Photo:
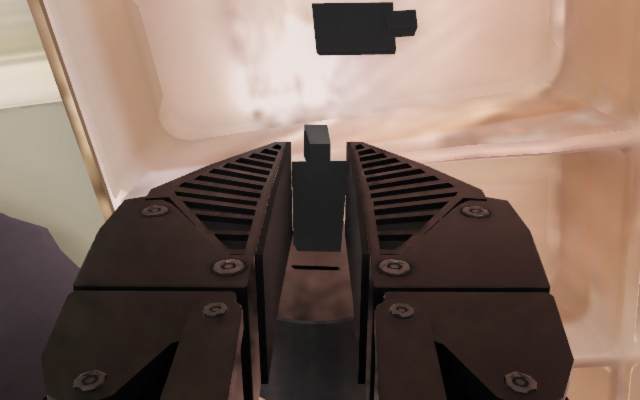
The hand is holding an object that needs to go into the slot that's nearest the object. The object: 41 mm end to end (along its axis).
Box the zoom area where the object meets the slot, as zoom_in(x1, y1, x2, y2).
zoom_in(210, 90, 440, 320)
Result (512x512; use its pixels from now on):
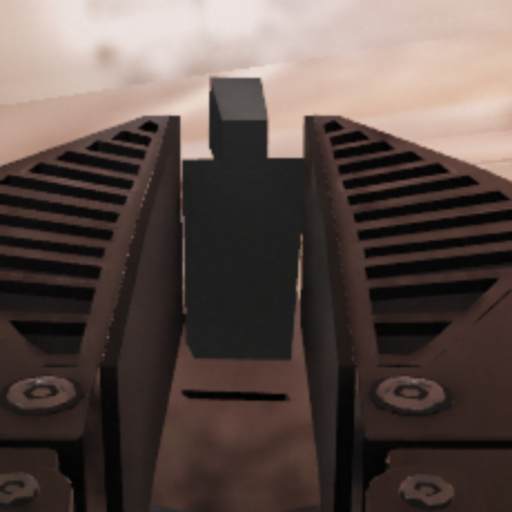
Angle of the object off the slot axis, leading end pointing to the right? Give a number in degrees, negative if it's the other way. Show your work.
Leading end at (239, 361)
30 mm back along its center line: (241, 169)
If it were straight, that would be at (238, 143)
The difference has a component of 2.6 px to the right
At about 8.46 px/mm, that's 2.6 / 8.46 = 0.3 mm
Its tail end leans asin(0.3 / 30) = 1° that way, so its leading end points to the left
Answer: -1
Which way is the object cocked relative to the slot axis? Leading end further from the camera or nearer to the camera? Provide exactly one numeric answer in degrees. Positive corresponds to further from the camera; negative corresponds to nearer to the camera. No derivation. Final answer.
13
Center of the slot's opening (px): (236, 396)
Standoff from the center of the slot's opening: 6.2 mm
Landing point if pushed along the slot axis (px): (239, 402)
